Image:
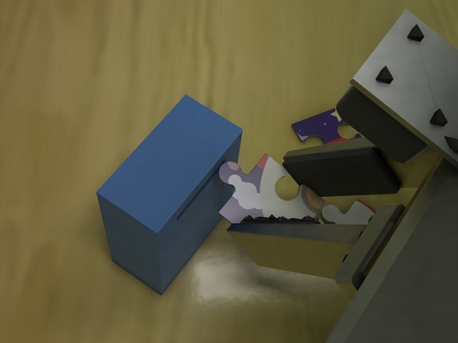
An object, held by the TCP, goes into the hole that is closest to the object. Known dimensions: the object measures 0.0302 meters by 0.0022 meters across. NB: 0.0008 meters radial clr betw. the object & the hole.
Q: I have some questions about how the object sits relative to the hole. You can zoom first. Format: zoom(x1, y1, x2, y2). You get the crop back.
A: zoom(160, 60, 350, 250)
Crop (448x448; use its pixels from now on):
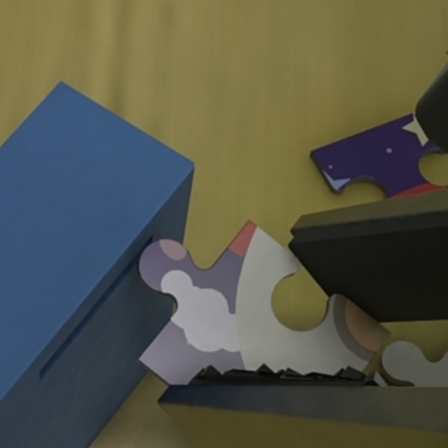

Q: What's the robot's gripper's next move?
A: Tilt the object's tail end 6 deg toward the top of the picture and 12 deg to the near side, pivoting on its leading end. Roll it 13 deg clockwise, as seen from its tail end. Shift the object 11.9 mm toward the bottom of the picture. Then push it straight in.

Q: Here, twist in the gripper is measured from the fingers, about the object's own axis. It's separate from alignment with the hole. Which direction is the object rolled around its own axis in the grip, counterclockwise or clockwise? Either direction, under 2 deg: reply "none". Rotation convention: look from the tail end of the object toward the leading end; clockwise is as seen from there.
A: counterclockwise
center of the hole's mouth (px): (97, 306)
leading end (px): (143, 249)
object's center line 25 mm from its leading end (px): (262, 344)
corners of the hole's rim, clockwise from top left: (153, 233), (151, 245), (39, 381), (39, 371)
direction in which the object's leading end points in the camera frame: [-0.78, -0.62, 0.02]
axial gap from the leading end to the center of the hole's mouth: 1.3 mm
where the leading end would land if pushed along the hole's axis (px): (136, 245)
